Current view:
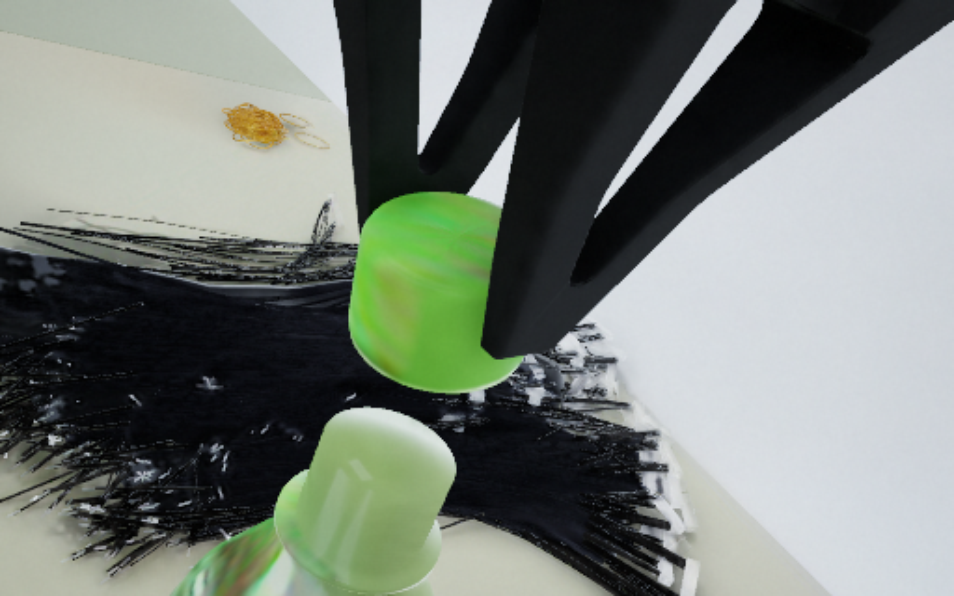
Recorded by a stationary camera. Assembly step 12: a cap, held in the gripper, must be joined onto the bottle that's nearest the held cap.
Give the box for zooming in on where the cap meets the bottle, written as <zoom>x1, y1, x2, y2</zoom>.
<zoom>260, 160, 640, 540</zoom>
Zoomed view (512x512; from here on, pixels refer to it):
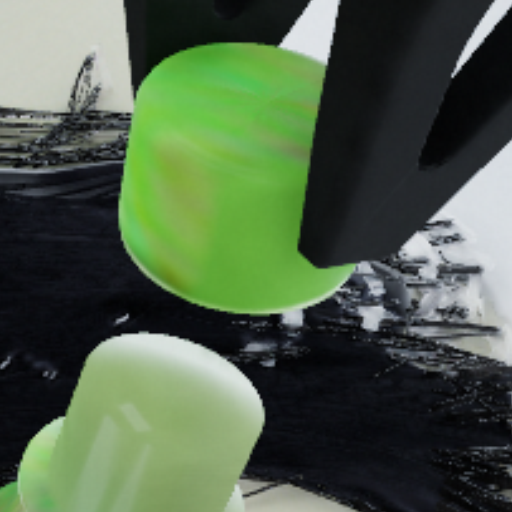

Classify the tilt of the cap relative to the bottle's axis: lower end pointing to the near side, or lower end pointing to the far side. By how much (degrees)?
12 degrees to the far side

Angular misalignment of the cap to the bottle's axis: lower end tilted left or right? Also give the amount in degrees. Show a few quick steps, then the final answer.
Lower end at (240, 231)
10 mm back along its center line: (252, 166)
If it were straight, that would be at (268, 163)
The difference has a component of 13.4 px left
At about 8.4 px/mm, that's 13.4 / 8.4 = 1.6 mm
Its upper end leans asin(1.6 / 10) = 9° that way, so its lower end points right
=> 9 degrees right

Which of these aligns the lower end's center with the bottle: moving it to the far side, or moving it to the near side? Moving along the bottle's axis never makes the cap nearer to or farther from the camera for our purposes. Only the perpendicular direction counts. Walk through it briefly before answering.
Lower end at (240, 231), bottle at (176, 390)
Gap along the axis ≈ 22.9 mm
Pushed straight on, it lands at (181, 374)
Its miss has a component of 17.0 px to the far side
Scale that way ≈ 4.49 px/mm
Offset = 17.0 / 4.49 = 3.8 mm
=> near side
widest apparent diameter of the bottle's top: 189 px
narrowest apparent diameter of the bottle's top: 111 px
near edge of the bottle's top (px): (152, 447)
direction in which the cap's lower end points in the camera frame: [-0.17, 0.79, 0.58]
